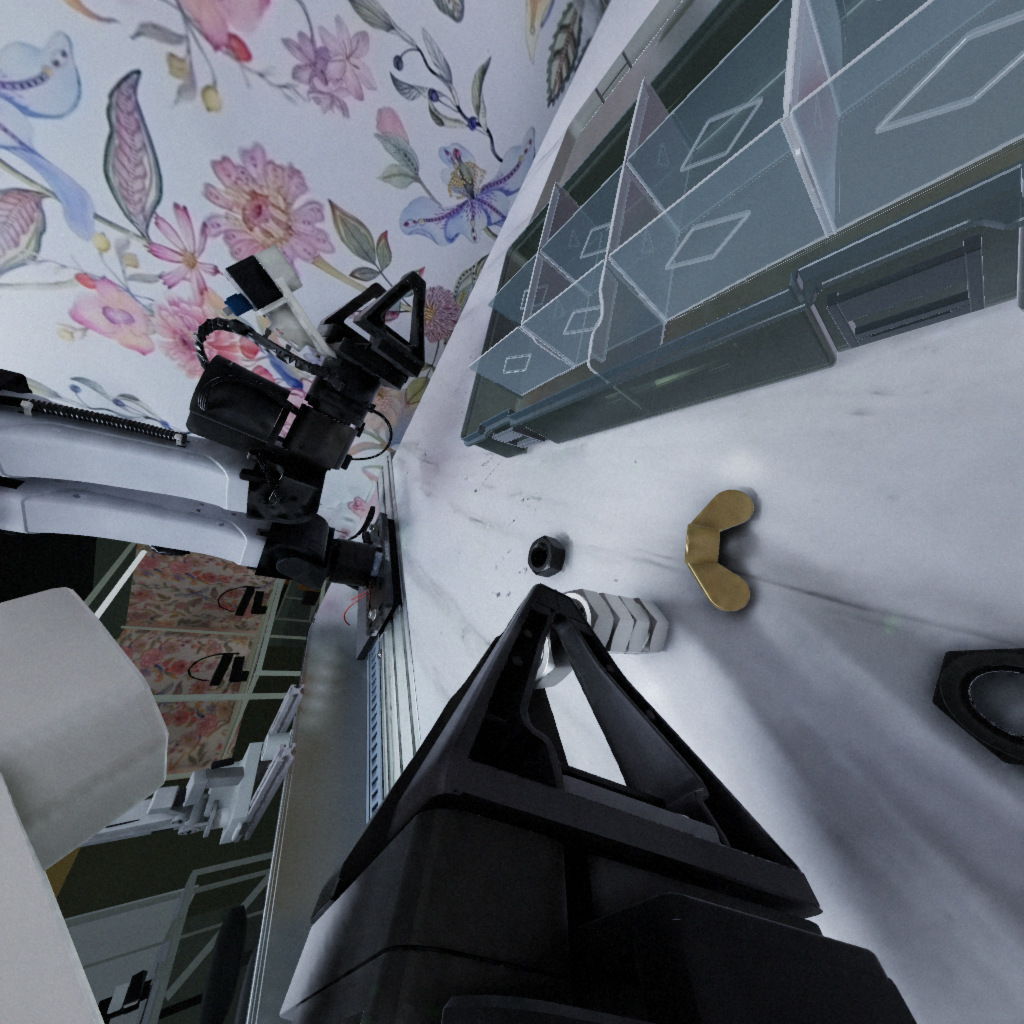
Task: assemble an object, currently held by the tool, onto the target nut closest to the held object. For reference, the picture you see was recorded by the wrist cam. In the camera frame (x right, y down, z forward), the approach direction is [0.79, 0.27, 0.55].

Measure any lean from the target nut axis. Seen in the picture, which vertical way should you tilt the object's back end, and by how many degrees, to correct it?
Up, 5°
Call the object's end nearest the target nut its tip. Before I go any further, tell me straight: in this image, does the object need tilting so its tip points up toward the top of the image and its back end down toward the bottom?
No
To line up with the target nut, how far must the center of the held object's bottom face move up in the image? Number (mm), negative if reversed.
9.7
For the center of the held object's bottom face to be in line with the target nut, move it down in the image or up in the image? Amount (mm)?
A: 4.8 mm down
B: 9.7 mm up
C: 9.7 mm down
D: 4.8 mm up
B
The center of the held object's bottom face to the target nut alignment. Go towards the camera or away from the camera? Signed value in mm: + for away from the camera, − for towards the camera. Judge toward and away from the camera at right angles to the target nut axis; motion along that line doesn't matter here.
6.6
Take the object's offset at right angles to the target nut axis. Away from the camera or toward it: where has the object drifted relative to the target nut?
Toward it
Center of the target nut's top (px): (569,619)
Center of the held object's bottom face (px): (552,644)
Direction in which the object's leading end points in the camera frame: [0.80, 0.18, 0.57]
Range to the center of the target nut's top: 14.7 cm
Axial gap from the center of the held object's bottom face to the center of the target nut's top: 14.7 mm
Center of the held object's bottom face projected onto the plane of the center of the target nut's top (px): (580,646)
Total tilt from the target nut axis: 5°
